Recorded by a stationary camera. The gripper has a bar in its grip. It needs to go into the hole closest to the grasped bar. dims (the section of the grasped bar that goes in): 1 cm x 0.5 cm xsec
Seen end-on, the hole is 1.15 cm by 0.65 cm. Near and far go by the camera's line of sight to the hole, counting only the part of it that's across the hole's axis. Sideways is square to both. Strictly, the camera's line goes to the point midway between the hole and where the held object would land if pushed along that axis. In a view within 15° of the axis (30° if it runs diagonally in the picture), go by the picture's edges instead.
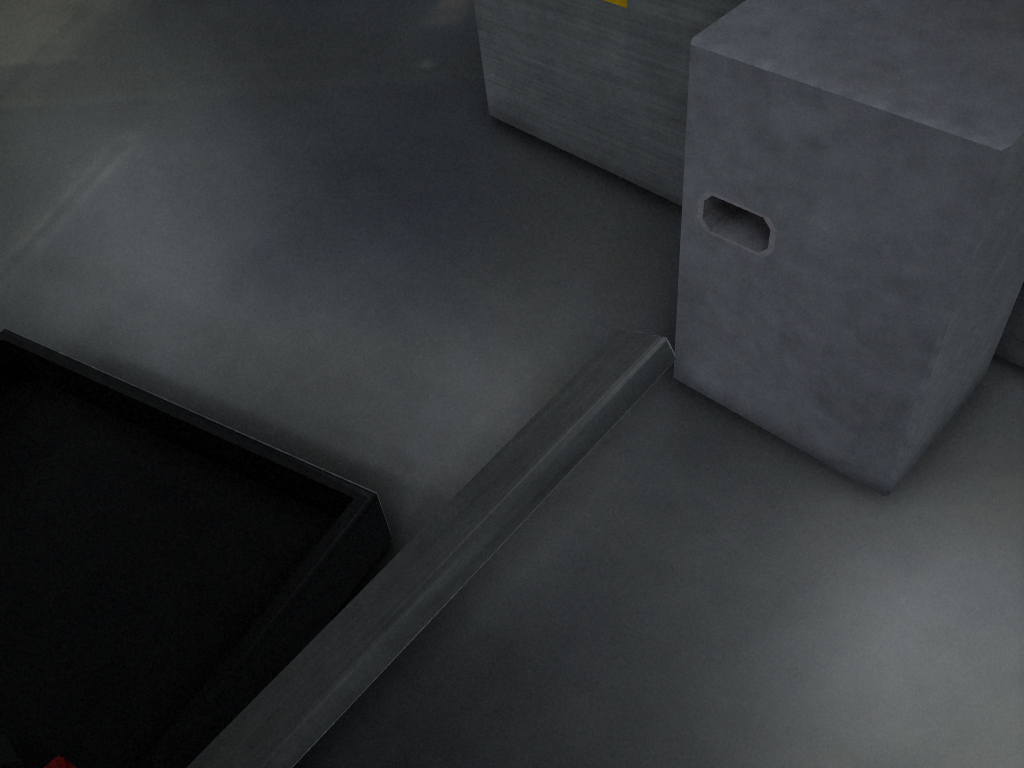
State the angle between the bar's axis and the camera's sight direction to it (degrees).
62

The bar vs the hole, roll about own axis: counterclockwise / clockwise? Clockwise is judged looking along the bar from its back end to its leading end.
counterclockwise

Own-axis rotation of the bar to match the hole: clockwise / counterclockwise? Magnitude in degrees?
25° clockwise

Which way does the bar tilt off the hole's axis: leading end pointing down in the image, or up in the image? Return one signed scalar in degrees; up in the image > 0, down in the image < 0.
3

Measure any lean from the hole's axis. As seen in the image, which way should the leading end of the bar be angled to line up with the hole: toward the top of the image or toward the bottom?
bottom

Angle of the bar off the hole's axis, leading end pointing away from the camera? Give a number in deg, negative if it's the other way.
-6

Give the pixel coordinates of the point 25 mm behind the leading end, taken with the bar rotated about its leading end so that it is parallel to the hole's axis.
(529, 451)

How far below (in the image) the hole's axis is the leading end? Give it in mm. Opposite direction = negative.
4.3

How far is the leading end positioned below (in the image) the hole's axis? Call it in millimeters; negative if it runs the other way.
4.3

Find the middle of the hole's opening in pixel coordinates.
(735, 224)

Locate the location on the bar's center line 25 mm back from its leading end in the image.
(531, 464)

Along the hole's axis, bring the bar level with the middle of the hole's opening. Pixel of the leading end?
(749, 250)

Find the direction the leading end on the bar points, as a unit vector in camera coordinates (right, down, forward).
[0.67, -0.66, 0.34]
